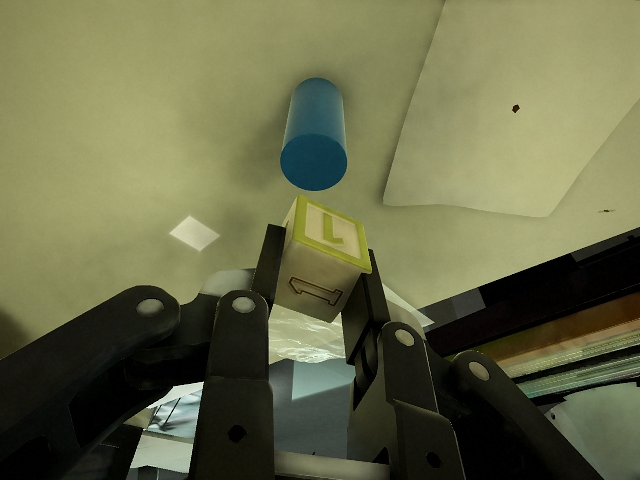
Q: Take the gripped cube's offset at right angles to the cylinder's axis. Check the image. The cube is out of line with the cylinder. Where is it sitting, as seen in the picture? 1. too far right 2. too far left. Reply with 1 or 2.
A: 1
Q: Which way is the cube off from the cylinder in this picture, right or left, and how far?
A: Right, 2 mm
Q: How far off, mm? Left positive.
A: -2 mm
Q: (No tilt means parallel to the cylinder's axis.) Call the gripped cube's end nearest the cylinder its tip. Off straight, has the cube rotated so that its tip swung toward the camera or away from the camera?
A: Away from the camera
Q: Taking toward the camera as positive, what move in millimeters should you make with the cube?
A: 19 mm
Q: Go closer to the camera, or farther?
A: Closer.
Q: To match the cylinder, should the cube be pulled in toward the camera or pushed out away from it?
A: Pulled in
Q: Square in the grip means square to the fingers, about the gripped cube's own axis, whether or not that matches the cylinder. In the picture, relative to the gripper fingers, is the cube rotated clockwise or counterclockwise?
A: It's rotated clockwise.
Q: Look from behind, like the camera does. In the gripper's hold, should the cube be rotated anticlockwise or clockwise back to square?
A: It should be rotated anticlockwise by 10 degrees.
